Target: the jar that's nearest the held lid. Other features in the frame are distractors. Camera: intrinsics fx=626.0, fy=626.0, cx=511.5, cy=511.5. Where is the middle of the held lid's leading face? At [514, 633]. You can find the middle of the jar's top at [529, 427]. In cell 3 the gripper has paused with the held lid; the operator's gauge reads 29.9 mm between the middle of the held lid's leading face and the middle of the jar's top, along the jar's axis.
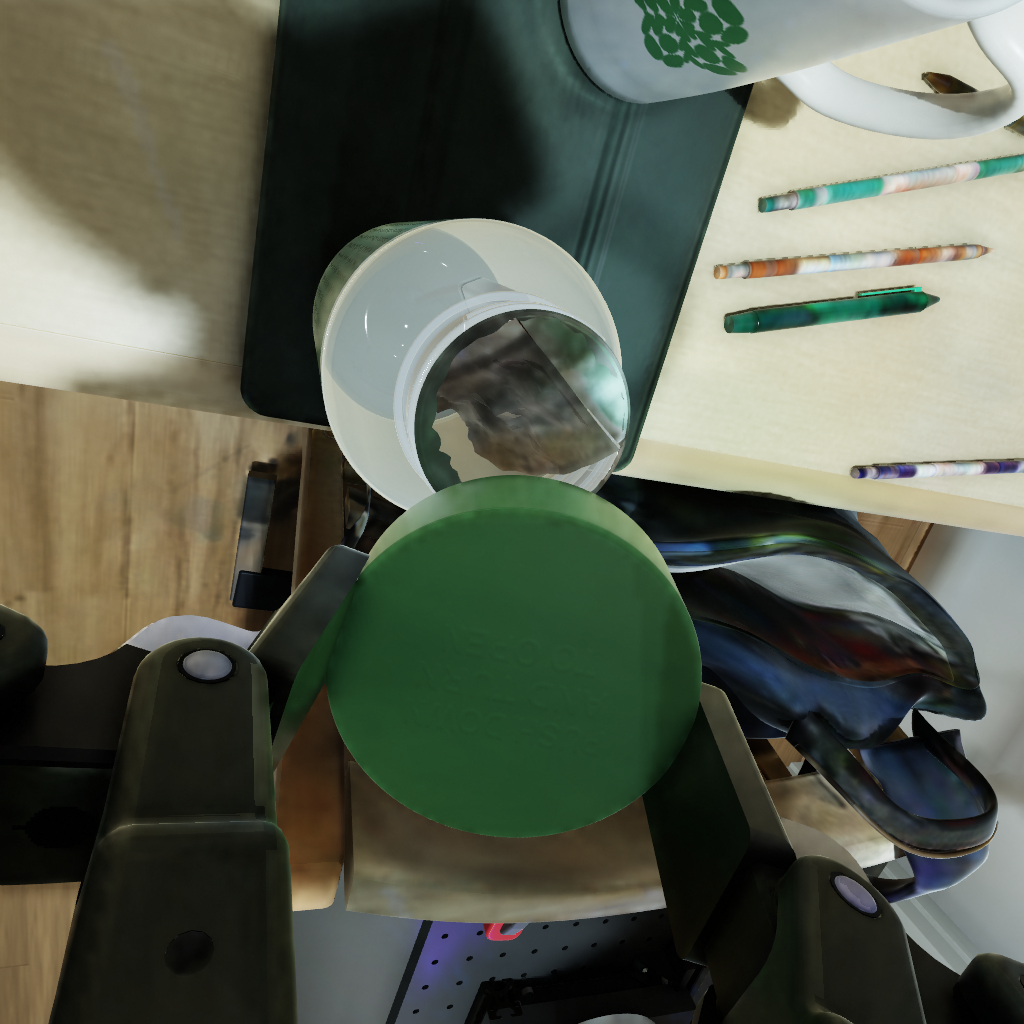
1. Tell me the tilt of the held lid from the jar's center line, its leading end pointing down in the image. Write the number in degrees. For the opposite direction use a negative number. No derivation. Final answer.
+7
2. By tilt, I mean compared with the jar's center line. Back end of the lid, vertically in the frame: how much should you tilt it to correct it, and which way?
7°, down
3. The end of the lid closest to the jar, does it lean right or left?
It leans right.
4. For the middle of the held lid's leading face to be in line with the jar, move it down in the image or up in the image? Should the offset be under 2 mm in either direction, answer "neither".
up
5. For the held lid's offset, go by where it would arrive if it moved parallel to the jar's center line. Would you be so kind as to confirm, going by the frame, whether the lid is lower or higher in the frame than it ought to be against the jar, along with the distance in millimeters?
Lower, 29.6 mm
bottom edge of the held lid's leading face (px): [514, 769]
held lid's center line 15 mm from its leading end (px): [512, 678]
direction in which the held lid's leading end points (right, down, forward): [0.02, -0.30, 0.95]
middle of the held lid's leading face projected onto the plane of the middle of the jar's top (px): [475, 559]
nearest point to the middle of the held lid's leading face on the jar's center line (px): [586, 475]
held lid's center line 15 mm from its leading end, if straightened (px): [542, 684]
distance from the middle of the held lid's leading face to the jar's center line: 32.2 mm
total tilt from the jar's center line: 20°
